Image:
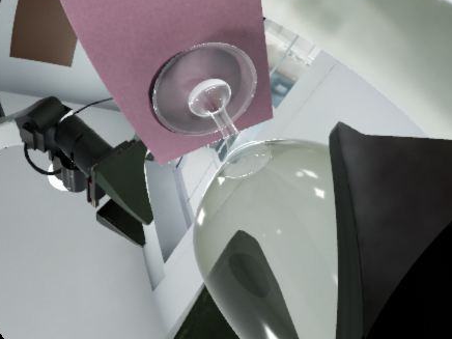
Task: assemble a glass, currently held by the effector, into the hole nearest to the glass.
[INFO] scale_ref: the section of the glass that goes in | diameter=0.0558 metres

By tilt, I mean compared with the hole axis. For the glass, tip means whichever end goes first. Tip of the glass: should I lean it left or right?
Right.
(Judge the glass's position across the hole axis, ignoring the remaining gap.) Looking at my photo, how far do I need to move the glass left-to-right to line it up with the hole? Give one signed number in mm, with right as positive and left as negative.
-3.9 mm
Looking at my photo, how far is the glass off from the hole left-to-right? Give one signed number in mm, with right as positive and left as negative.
+3.9 mm
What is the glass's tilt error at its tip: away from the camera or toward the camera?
The tip is off by 3° toward the camera.
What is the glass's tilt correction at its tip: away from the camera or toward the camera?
The tip needs 3° away from the camera.
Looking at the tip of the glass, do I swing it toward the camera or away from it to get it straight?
Away
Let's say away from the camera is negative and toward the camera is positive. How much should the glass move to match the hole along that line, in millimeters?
-4.2 mm
